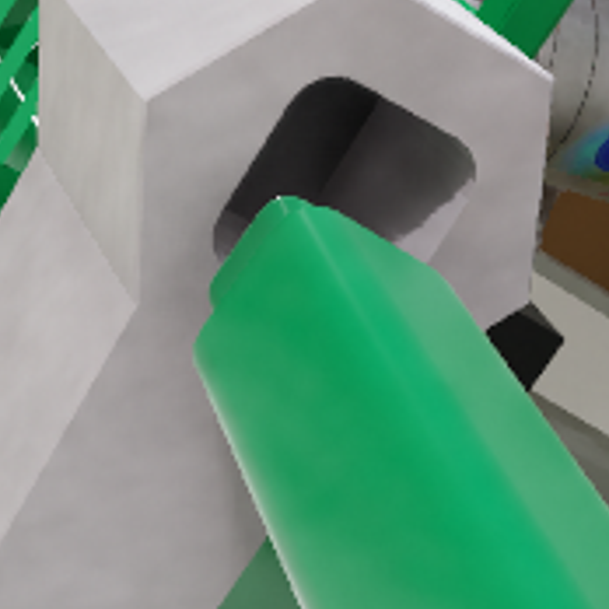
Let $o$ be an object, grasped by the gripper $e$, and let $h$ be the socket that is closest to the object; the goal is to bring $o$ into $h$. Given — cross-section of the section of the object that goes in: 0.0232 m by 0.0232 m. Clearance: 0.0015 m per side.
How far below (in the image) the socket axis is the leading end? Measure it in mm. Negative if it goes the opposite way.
4.9
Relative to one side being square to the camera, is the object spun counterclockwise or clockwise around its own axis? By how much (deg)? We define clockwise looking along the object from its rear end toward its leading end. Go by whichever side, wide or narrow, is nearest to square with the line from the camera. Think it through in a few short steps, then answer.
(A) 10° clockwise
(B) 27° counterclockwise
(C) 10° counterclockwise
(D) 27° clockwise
Across its leading end, its midline runs from (252, 331) to (335, 216)
Square to the camera, that would run from (230, 310) to (356, 238)
So it's rolled about 27° counterclockwise
=> B
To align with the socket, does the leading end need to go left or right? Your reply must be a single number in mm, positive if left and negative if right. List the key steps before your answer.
Leading end at (293, 274), socket at (346, 206)
Gap along the axis ≈ 5.8 mm
Pushed straight in, it lands at (277, 254)
Its miss has a component of 68.9 px left
Scale that way ≈ 8.4 px/mm
Offset = 68.9 / 8.4 = 8.2 mm
=> -8.2
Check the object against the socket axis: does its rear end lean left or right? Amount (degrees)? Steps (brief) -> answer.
Leading end at (293, 274)
50 mm back along its center line: (419, 495)
If it were straight, that would be at (460, 485)
The difference has a component of 40.9 px left
At about 10.26 px/mm, that's 40.9 / 10.26 = 4.0 mm
Its rear end leans asin(4.0 / 50) = 5° that way, so its leading end points right
=> 5° left
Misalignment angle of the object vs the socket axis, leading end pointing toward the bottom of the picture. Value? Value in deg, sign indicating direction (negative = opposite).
0
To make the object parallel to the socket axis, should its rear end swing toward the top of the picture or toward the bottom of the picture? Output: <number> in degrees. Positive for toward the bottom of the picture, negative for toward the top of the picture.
0
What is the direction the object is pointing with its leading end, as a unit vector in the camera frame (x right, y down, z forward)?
[-0.23, -0.41, 0.88]
